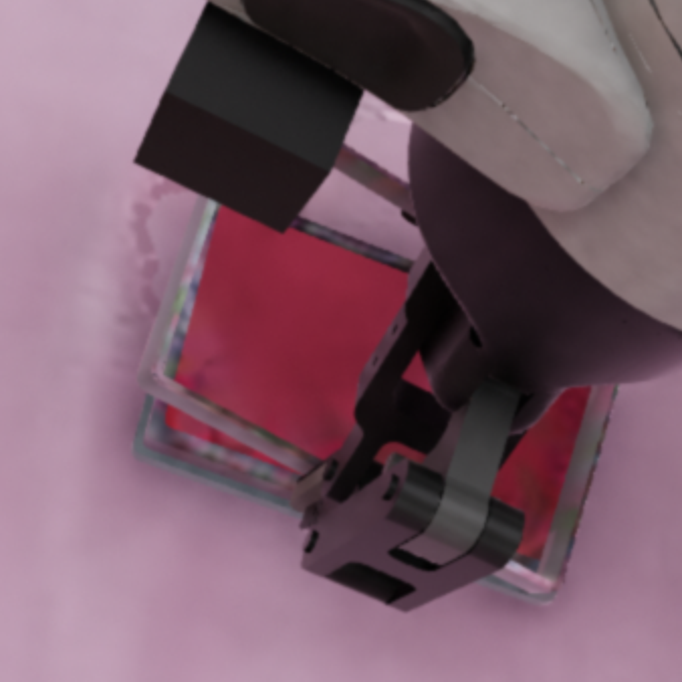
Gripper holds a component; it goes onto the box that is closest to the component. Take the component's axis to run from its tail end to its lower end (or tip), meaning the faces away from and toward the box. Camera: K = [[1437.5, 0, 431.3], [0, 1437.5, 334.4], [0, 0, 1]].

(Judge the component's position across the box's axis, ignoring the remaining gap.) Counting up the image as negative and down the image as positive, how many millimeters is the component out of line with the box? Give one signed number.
-1.5 mm

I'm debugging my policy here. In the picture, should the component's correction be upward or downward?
Downward

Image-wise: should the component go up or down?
Down

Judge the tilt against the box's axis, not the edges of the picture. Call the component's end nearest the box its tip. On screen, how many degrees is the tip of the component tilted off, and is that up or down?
5.2°, up

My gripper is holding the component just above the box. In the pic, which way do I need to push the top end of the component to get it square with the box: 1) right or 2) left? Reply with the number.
2

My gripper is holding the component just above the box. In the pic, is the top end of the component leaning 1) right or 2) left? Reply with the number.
1

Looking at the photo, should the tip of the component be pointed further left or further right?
It should be pointed further right.

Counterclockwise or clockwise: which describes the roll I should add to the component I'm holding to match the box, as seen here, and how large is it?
Counterclockwise, 2.6°.

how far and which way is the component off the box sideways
6.3 mm left
